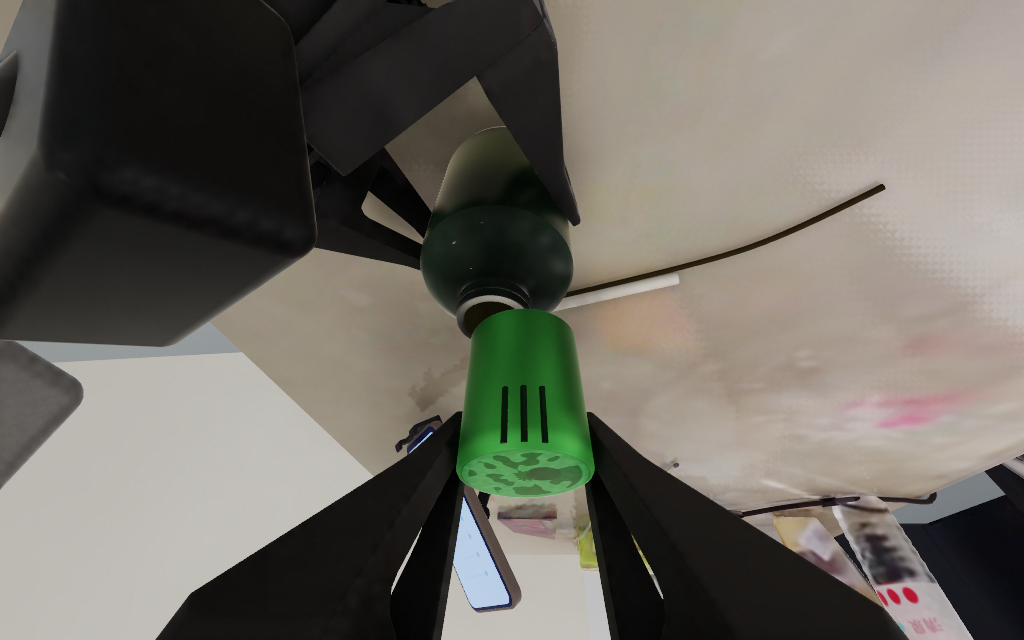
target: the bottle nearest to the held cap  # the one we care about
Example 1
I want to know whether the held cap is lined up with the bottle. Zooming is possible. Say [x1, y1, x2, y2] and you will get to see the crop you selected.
[370, 230, 650, 510]
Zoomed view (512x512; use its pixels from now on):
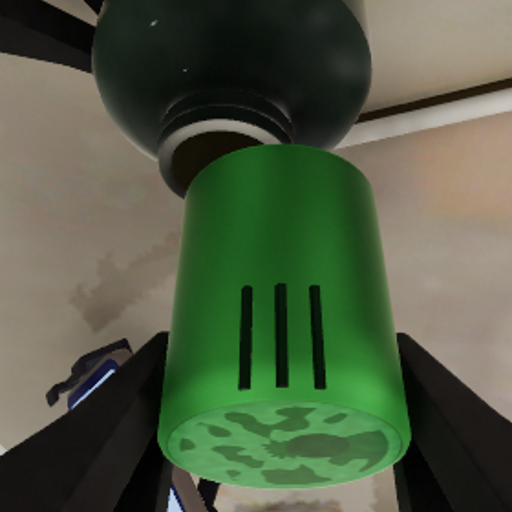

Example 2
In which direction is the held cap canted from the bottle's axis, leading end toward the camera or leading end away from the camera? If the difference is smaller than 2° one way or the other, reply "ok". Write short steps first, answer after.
If it were straight, the held cap would be seen about 51° from end-on
It's seen about 50° from end-on
Its rear end leans 51 - 50 = 1° toward the camera, so its leading end points away from the camera
Answer: ok

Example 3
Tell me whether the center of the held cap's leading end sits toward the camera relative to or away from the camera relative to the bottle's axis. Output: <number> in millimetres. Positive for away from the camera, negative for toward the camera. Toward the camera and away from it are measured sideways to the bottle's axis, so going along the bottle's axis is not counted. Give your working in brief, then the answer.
Leading end at (279, 209), bottle at (224, 171)
Gap along the axis ≈ 3.5 mm
Pushed straight on, it lands at (279, 195)
Its miss has a component of 21.4 px away from the camera
Scale that way ≈ 3.43 px/mm
Offset = 21.4 / 3.43 = 6.2 mm
Answer: 6.2

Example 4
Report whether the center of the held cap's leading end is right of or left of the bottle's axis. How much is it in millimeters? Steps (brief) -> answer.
Leading end at (279, 209), bottle at (224, 171)
Gap along the axis ≈ 3.5 mm
Pushed straight on, it lands at (279, 195)
Its miss has a component of 56.3 px right
Scale that way ≈ 5.2 px/mm
Offset = 56.3 / 5.2 = 10.8 mm
Answer: Right, 10.8 mm

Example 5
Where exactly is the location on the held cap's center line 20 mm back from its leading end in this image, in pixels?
(281, 299)

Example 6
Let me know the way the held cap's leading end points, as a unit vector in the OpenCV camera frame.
[0.01, -0.72, 0.69]

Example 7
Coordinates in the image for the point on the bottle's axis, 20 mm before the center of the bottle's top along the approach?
(217, 260)

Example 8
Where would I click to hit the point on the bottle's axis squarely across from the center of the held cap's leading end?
(223, 185)

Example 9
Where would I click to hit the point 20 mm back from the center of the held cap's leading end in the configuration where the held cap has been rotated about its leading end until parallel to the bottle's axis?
(279, 300)
